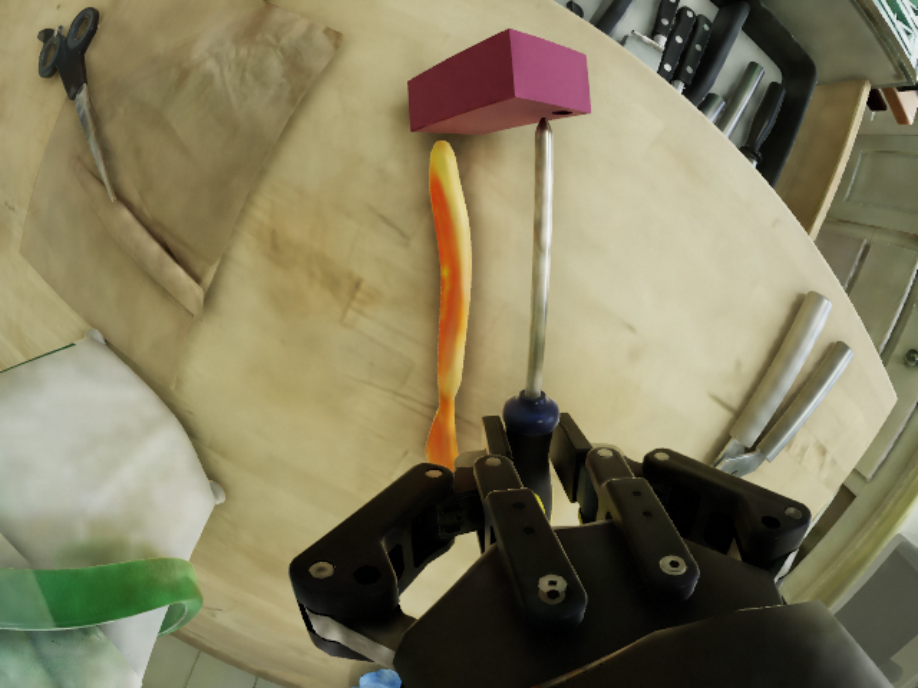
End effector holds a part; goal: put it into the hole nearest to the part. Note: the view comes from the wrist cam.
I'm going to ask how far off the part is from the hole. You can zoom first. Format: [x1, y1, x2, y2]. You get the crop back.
[490, 90, 640, 240]
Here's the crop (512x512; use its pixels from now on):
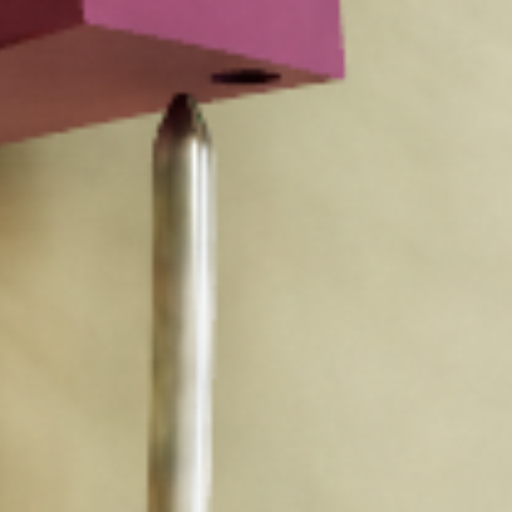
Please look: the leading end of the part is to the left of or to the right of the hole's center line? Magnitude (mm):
6.0 mm left
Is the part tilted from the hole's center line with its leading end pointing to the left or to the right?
Right
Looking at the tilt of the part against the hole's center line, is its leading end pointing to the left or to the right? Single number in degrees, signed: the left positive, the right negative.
-3
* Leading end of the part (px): (183, 94)
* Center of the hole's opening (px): (245, 77)
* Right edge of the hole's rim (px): (281, 77)
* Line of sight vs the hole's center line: 78°
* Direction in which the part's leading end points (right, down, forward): [-0.01, -0.94, -0.35]
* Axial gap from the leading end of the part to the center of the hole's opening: 1.6 mm
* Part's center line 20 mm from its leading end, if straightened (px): (194, 297)
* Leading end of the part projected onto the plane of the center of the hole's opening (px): (182, 78)
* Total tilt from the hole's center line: 3°
